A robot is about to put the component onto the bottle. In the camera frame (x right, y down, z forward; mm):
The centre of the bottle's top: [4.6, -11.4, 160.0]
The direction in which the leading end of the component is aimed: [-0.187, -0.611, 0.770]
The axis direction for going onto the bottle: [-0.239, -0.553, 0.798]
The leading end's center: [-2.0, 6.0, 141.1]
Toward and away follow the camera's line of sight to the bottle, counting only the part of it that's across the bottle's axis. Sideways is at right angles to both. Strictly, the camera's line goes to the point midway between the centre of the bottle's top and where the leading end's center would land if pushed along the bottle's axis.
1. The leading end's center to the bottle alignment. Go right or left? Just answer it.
right

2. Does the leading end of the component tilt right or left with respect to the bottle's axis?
right

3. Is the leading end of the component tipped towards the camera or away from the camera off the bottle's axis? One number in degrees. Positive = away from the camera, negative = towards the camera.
-2.4
